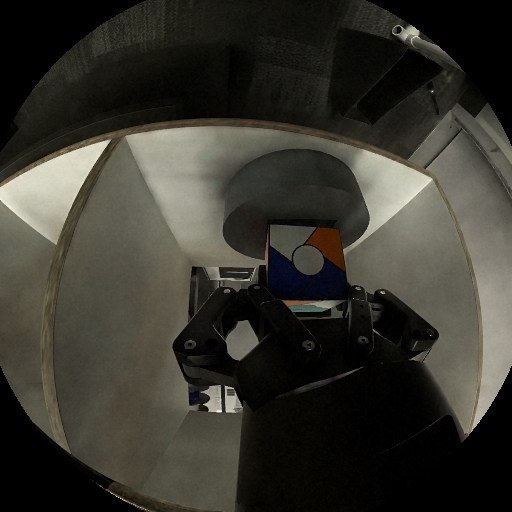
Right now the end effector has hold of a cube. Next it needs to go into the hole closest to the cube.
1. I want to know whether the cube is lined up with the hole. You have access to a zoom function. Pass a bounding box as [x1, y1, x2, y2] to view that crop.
[210, 170, 380, 340]
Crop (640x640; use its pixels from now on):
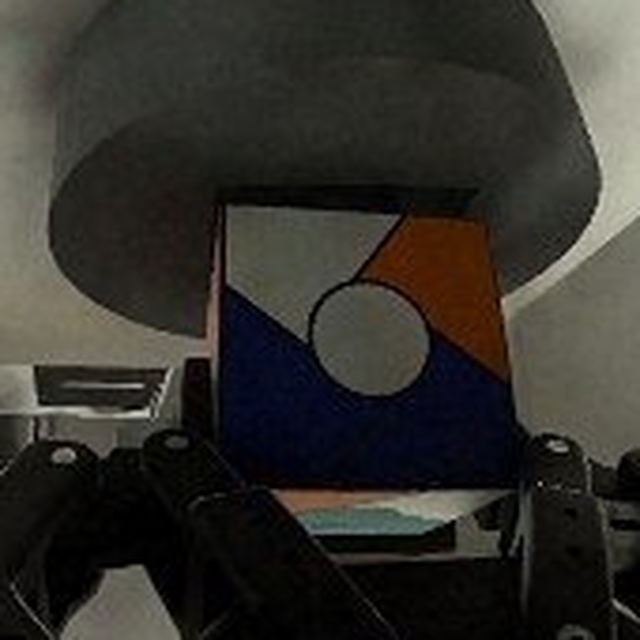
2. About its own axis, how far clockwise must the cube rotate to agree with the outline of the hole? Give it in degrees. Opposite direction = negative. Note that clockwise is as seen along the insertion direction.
-2
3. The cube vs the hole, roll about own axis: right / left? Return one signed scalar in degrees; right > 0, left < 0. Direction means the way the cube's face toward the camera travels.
2
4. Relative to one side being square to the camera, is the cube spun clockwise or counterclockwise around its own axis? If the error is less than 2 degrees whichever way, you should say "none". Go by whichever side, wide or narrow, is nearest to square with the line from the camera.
clockwise
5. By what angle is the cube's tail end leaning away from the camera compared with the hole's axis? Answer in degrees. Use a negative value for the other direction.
-3
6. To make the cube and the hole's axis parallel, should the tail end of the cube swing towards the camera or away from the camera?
away
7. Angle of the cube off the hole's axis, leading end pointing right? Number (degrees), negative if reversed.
3
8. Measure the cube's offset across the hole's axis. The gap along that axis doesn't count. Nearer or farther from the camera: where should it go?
farther
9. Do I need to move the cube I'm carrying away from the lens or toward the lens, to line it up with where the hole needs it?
I need to move it away from the lens.
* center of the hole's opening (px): (330, 250)
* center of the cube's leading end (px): (332, 274)
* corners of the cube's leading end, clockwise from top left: (220, 201), (488, 219), (411, 328), (206, 319)
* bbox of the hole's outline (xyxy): [208, 186, 480, 300]
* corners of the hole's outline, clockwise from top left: (214, 186), (480, 187), (410, 296), (208, 300)
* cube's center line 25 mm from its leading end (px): (338, 373)
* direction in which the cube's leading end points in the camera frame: [0.04, -0.91, 0.41]
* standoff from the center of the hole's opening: 8.4 mm
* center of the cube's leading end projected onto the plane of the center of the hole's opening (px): (329, 243)
